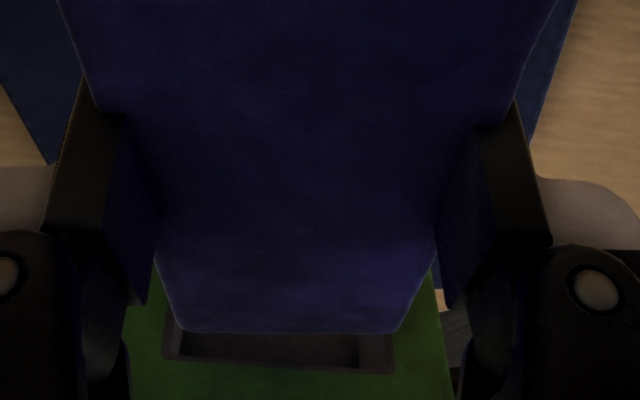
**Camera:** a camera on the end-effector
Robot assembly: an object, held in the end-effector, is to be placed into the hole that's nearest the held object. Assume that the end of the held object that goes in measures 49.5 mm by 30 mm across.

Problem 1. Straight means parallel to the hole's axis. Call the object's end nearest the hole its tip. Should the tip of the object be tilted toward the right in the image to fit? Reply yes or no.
no

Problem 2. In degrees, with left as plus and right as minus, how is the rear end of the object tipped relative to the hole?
+4.8°

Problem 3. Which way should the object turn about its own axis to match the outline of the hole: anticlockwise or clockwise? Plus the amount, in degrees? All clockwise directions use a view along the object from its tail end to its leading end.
Clockwise, 1.1°

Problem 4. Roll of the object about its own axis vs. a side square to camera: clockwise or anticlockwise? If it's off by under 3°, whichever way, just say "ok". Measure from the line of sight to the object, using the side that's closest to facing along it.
ok

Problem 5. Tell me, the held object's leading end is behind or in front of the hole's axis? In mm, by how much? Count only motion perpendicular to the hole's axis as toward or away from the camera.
In front, 1.9 mm

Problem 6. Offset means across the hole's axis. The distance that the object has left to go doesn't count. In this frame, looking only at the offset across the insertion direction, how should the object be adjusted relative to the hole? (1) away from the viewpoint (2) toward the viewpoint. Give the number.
1

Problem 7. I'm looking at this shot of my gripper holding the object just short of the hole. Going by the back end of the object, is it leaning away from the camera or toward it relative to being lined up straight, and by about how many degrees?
Toward the camera, 7.8°

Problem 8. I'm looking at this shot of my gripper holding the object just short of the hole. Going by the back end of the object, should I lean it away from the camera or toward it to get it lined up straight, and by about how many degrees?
Away from the camera, 7.8°

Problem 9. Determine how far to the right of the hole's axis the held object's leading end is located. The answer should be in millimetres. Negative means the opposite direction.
0.4
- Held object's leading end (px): (290, 277)
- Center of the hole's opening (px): (282, 302)
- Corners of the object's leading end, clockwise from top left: (200, 224), (379, 228), (389, 337), (186, 335)
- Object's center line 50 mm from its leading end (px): (297, 136)
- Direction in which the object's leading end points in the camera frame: [-0.07, 0.58, 0.81]

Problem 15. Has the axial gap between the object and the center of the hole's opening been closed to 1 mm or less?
No
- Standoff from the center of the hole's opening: 14.5 mm
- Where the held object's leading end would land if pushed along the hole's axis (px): (282, 309)
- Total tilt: 9.1°
